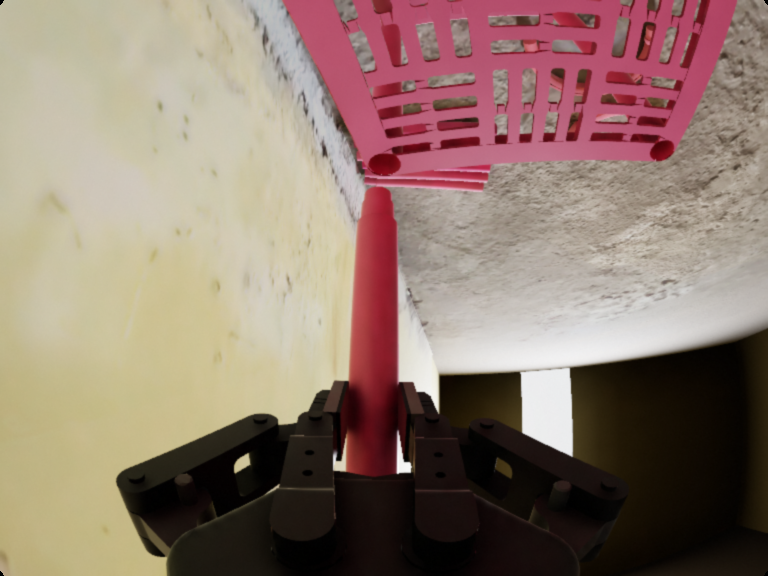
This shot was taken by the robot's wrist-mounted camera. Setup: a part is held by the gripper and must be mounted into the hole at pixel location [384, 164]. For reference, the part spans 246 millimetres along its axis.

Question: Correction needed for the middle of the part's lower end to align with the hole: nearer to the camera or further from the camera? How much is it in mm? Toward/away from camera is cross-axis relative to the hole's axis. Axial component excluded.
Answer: nearer, 9 mm

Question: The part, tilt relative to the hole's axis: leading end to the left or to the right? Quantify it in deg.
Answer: left, 1 degree

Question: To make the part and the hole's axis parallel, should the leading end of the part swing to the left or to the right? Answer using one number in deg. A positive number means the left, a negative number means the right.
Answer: -1

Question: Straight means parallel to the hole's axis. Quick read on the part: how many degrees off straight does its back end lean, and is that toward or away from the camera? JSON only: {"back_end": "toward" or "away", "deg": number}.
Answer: {"back_end": "toward", "deg": 5}

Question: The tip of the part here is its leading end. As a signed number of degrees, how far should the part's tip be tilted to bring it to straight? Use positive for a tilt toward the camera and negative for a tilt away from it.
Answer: +5°

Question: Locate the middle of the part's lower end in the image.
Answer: (378, 195)

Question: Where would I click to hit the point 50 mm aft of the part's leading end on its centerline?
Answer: (376, 261)

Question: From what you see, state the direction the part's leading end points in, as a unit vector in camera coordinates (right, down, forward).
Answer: [0.01, -0.90, 0.44]

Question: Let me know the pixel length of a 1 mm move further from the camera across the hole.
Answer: 1.0

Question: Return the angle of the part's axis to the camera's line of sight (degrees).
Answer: 48 degrees

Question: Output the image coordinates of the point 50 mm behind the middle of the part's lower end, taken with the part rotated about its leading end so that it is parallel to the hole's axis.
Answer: (374, 265)

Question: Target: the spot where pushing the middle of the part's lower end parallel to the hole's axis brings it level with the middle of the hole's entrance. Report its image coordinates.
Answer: (379, 173)

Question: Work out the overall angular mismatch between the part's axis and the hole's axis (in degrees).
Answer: 5 degrees
